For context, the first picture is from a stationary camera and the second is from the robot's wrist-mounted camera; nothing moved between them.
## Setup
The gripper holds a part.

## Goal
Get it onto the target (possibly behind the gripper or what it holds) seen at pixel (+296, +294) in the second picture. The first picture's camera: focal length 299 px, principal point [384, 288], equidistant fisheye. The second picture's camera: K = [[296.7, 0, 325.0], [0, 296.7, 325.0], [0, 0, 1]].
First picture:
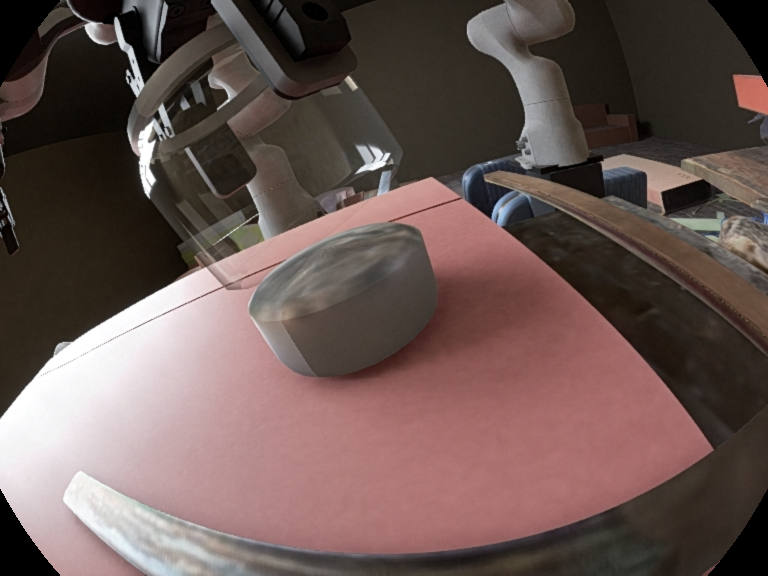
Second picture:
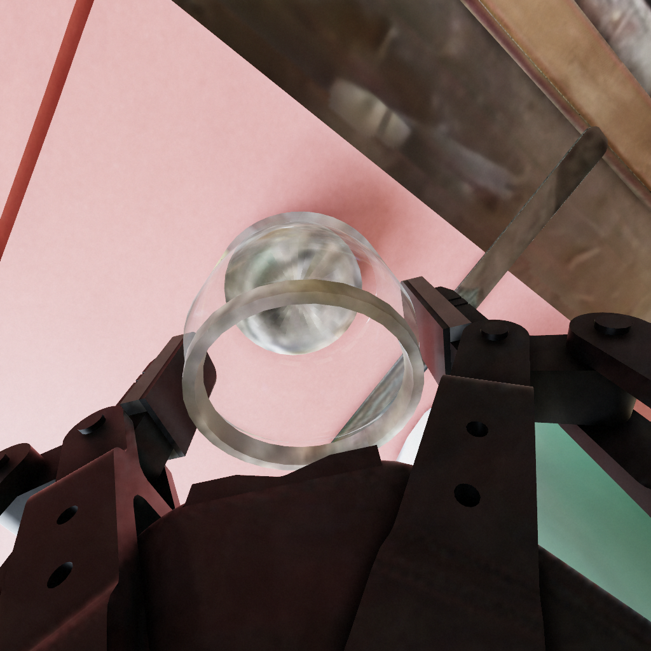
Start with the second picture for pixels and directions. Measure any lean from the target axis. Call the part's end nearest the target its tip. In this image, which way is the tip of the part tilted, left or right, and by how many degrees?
Right, 3 degrees
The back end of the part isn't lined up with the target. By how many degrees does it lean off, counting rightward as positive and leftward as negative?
-3°
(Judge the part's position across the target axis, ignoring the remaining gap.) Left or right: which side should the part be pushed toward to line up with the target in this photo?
left
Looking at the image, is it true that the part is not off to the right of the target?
No
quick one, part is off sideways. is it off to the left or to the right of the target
to the right
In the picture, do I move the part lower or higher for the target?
Move it lower in the picture.
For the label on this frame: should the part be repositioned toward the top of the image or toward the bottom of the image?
Bottom
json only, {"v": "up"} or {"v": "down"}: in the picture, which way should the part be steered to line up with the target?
{"v": "down"}
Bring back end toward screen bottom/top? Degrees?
Toward screen top, 13°
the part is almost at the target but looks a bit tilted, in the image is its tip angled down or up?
its tip is angled up.
